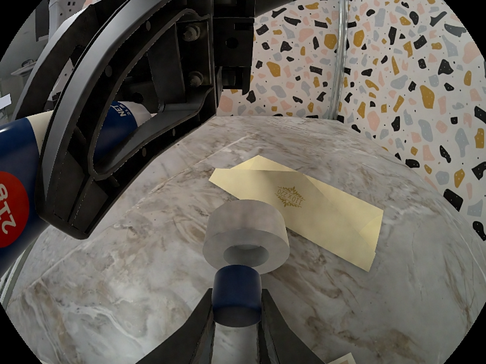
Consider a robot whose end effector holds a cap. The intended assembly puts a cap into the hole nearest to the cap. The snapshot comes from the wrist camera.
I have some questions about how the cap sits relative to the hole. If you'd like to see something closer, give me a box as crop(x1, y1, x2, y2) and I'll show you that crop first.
crop(170, 214, 320, 364)
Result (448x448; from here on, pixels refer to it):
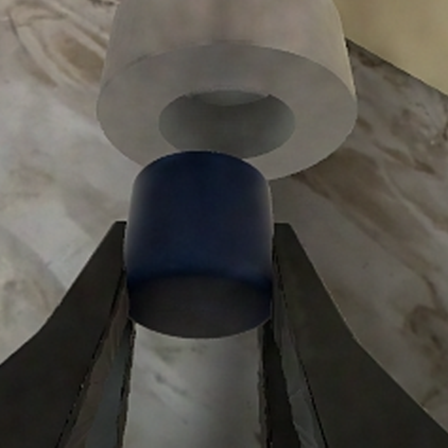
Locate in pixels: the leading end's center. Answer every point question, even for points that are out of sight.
(201, 196)
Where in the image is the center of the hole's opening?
(226, 127)
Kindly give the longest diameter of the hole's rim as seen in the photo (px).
137
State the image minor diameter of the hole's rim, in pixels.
73
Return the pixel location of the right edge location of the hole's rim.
(295, 126)
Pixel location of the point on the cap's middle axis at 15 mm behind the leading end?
(198, 260)
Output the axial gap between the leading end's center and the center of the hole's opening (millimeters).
14
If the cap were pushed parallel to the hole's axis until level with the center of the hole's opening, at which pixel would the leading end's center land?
(203, 134)
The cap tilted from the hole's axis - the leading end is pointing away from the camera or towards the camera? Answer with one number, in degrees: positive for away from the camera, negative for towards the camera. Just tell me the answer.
15
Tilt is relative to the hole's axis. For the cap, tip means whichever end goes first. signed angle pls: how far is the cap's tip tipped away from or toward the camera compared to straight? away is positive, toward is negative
+15°
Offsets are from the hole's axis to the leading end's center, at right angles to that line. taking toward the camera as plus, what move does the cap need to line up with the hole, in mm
+3 mm
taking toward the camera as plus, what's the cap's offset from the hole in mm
-3 mm
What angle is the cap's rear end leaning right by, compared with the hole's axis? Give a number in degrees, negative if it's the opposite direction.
0
